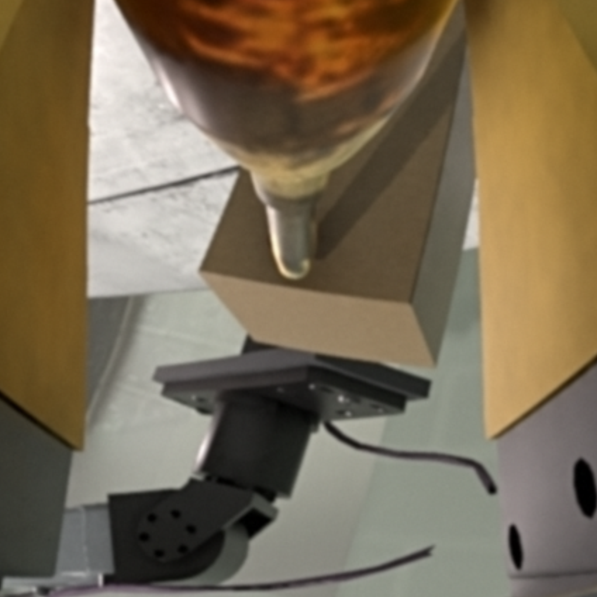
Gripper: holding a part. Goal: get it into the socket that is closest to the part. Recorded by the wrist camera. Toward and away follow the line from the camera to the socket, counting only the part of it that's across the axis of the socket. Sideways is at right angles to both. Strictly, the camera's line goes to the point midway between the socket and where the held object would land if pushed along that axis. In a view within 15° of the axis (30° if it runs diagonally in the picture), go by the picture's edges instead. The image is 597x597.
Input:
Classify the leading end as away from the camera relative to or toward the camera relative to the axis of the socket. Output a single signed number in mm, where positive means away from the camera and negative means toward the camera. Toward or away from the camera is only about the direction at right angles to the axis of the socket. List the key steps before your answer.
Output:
Leading end at x=295, y=266, socket at x=292, y=236
Gap along the axis ≈ 1.3 mm
Pushed straight in, it lands at x=297, y=269
Its miss has a component of 31.5 px toward the camera
Scale that way ≈ 4.52 px/mm
Offset = 31.5 / 4.52 = 7.0 mm
Answer: -7.0
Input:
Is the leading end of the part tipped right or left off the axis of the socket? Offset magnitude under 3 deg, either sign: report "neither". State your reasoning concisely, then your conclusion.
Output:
Leading end at x=295, y=266
50 mm back along its center line: x=282, y=102
If it were straight, that would be at x=206, y=113
The difference has a component of 71.4 px right
At about 7.4 px/mm, that's 71.4 / 7.4 = 9.6 mm
Its rear end leans asin(9.6 / 50) = 11° that way, so its leading end points left
Answer: left
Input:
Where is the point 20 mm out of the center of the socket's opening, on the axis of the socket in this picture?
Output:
x=263, y=184
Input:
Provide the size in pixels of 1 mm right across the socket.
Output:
5.4
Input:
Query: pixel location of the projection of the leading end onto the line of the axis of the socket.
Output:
x=290, y=233
